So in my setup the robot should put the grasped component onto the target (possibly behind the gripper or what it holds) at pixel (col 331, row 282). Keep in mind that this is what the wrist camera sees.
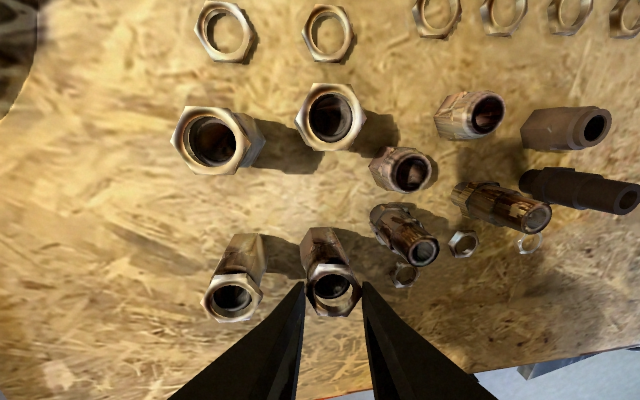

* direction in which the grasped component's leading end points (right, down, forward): [0.06, -0.12, 0.99]
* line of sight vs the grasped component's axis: 29.3 degrees
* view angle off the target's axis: 39.5 degrees
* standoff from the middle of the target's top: 6.3 mm
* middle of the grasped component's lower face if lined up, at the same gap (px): [333, 291]

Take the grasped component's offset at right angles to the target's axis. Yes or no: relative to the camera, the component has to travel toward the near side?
No

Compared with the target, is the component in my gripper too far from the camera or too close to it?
It's too close to the camera.

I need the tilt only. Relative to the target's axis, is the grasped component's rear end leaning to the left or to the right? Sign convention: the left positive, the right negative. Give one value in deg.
8.2

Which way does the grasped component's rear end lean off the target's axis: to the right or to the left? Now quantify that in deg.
8.2 degrees left

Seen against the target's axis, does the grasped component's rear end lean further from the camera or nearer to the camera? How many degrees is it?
12.6 degrees nearer
